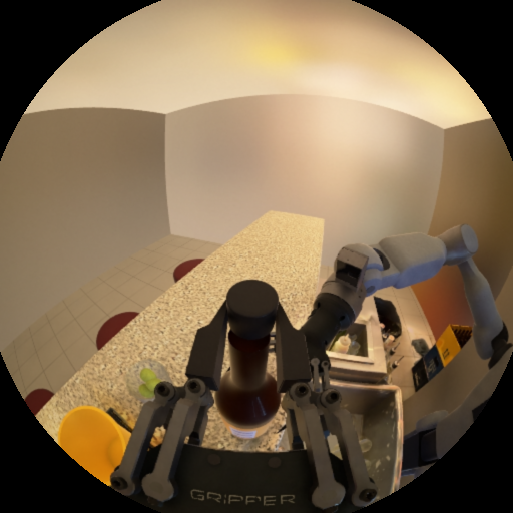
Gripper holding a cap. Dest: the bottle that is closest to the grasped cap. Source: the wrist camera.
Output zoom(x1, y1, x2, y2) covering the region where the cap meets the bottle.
zoom(200, 260, 310, 370)
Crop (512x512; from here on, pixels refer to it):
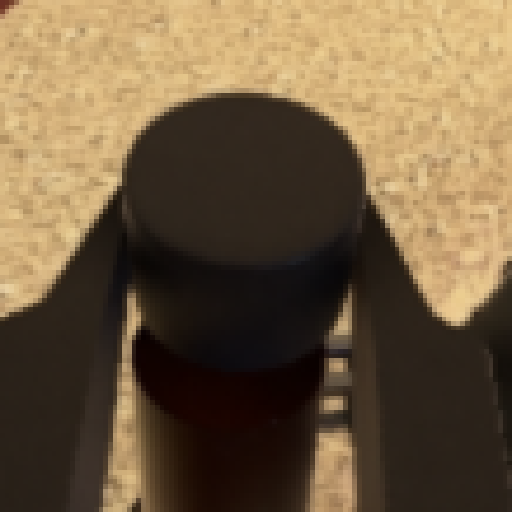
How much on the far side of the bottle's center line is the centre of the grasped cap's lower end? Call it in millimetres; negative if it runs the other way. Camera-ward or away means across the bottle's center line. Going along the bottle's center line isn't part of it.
8.2
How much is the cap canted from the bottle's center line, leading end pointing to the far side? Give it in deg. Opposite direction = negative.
7
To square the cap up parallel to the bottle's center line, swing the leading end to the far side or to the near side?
Near side
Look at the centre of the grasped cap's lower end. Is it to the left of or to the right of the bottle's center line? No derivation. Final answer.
Right
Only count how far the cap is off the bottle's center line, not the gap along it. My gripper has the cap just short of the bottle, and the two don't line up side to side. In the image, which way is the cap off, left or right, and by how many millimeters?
Right, 1.1 mm
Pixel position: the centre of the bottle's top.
(229, 347)
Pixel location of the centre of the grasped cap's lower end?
(240, 280)
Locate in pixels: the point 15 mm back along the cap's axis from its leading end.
(242, 214)
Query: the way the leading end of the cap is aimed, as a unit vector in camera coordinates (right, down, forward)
[-0.04, 0.83, 0.56]
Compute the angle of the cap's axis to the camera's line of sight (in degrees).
36
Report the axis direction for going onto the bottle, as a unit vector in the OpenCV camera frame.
[-0.04, 0.88, 0.46]
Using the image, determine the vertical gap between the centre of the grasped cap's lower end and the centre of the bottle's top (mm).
5.5
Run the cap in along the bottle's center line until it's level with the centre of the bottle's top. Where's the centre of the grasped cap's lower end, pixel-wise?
(239, 305)
